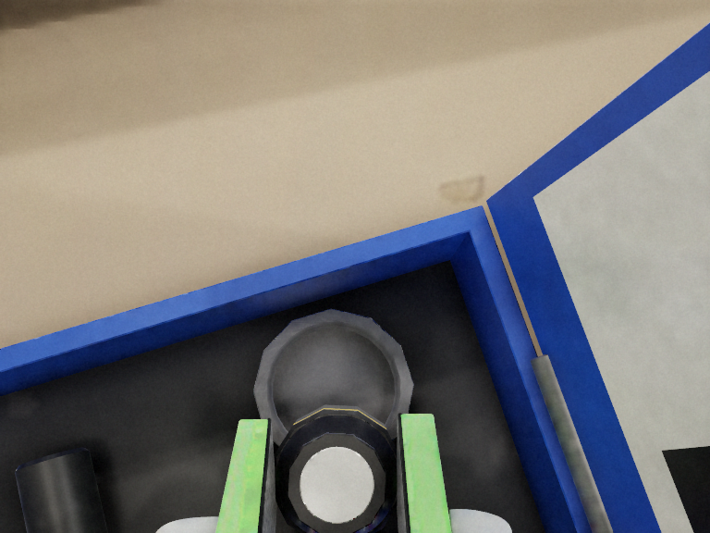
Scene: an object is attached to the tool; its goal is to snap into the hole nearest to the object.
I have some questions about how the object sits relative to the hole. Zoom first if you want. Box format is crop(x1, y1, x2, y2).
crop(170, 170, 520, 520)
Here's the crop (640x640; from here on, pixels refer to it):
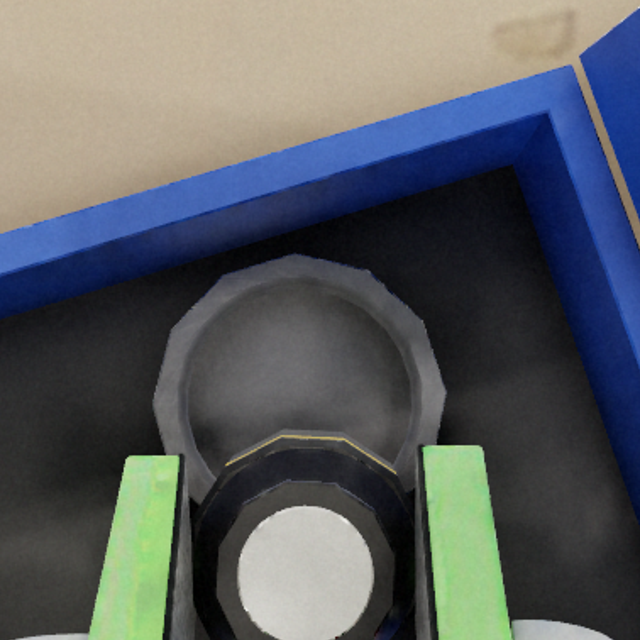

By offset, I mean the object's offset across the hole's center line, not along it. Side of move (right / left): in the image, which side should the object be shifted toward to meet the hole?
Left

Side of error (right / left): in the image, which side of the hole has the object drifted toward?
Right

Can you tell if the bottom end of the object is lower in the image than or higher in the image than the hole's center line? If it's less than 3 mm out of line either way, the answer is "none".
Lower

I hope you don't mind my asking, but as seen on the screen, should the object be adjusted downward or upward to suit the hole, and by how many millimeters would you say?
Upward, 18.1 mm
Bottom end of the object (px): (307, 540)
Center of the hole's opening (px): (299, 398)
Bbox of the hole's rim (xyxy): [182, 281, 416, 519]
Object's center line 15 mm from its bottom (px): (306, 560)
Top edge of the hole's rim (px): (300, 280)
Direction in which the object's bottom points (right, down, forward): [-0.01, 0.12, 0.99]
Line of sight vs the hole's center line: 3.1 deg

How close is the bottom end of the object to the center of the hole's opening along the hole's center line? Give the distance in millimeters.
Hard to tell when looking along the axis: probably 0 to 13 mm. A look from the side would settle it.
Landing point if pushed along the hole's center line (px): (307, 539)
